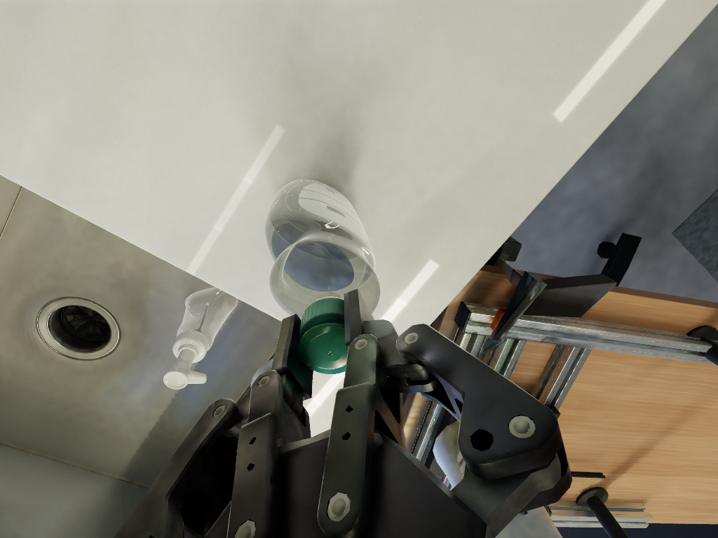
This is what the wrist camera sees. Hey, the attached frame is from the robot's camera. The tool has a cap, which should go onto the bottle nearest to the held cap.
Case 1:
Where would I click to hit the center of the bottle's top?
[329, 311]
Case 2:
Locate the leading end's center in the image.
[331, 322]
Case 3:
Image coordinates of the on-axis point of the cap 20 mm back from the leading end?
[330, 350]
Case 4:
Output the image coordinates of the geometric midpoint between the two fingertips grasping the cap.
[329, 316]
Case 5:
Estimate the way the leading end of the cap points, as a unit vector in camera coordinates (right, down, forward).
[-0.05, -0.47, 0.88]
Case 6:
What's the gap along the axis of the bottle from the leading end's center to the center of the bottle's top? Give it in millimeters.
14.3 mm
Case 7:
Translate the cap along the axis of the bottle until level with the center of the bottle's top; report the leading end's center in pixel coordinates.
[329, 308]
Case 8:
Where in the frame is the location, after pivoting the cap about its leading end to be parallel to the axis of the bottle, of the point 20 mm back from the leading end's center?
[334, 347]
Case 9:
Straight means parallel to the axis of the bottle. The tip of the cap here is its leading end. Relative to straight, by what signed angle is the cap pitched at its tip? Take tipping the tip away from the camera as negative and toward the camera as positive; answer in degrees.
+3.3°
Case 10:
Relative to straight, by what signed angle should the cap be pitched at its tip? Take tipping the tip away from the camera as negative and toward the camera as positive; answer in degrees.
-3.3°
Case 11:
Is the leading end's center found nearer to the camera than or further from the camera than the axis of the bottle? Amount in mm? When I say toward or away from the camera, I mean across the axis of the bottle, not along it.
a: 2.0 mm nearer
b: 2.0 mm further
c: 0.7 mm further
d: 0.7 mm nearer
a
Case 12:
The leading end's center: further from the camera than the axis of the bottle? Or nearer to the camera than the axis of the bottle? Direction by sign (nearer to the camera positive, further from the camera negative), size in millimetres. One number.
+2.0
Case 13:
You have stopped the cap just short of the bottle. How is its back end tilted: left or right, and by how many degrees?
Left, 5.0°
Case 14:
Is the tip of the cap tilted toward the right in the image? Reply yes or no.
yes
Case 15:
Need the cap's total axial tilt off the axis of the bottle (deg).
6.0 degrees
